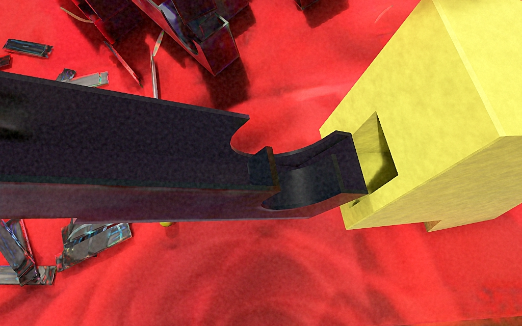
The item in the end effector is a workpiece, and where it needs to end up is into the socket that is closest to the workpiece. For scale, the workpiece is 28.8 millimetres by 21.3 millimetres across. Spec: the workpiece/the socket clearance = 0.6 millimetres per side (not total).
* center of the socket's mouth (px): (361,162)
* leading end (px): (328,178)
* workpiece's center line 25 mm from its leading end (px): (271,174)
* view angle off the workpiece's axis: 44.1°
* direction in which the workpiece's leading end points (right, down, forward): [0.81, 0.07, 0.58]
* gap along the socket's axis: 8.9 mm
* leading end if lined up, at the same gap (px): (338,163)
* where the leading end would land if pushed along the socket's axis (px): (350,177)

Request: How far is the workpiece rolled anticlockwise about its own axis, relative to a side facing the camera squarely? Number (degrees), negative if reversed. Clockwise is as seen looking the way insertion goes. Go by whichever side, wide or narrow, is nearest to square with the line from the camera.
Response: 23.3

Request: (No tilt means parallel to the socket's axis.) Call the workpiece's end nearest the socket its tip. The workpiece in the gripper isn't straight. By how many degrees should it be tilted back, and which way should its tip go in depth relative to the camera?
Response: 17.3°, tip toward the camera

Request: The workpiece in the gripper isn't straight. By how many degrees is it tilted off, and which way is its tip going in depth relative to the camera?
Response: 17.3°, tip away from the camera

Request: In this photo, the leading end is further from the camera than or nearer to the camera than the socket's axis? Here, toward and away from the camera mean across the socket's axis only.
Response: further

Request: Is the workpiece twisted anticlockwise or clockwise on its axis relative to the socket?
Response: clockwise

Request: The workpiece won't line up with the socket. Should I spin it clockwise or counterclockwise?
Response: Spin it 3.0° counterclockwise.

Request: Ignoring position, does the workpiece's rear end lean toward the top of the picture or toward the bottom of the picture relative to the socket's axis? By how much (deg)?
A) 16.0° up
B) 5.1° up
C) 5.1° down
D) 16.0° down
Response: B
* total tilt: 18.0°
